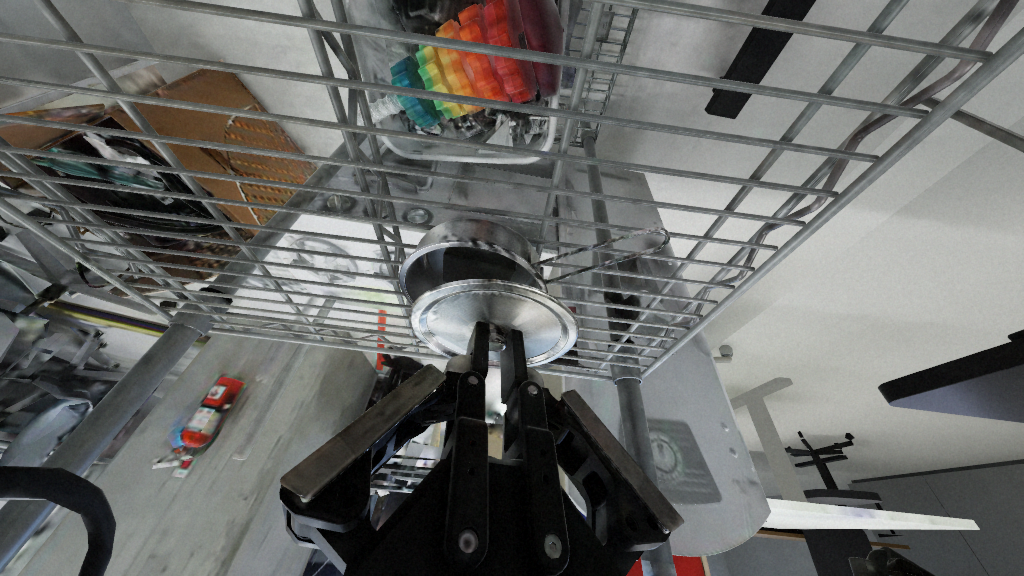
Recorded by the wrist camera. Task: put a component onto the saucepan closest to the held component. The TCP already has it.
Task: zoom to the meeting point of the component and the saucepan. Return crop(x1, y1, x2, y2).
crop(320, 150, 660, 490)
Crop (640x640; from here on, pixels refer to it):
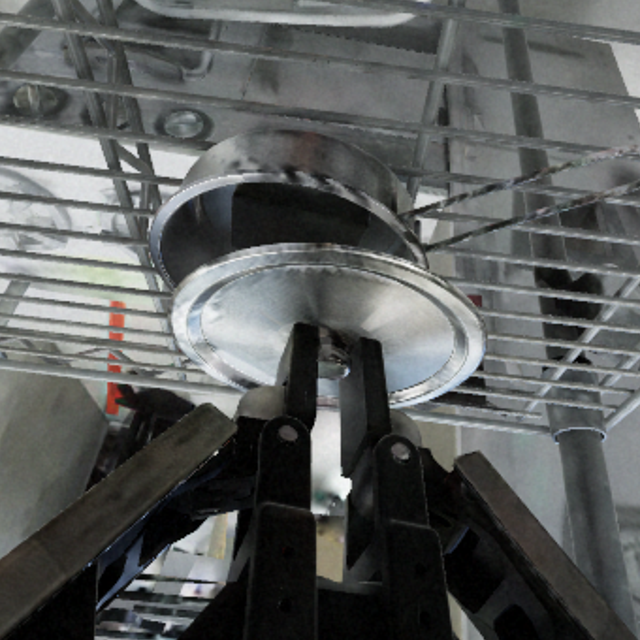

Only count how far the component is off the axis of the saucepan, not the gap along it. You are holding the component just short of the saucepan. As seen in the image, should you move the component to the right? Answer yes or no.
No

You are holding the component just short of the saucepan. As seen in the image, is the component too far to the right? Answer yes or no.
Yes
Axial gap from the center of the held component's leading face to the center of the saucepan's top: 27 mm
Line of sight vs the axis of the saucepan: 54 degrees

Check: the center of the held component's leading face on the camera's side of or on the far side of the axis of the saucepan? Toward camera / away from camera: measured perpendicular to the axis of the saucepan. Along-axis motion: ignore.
Camera's side
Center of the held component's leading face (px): [328, 340]
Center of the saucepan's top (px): [289, 277]
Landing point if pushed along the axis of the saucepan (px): [337, 274]
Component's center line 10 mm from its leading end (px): [324, 368]

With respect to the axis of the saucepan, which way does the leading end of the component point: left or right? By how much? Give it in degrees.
Left, 1 degree
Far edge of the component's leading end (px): [312, 404]
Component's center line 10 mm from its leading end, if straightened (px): [324, 368]
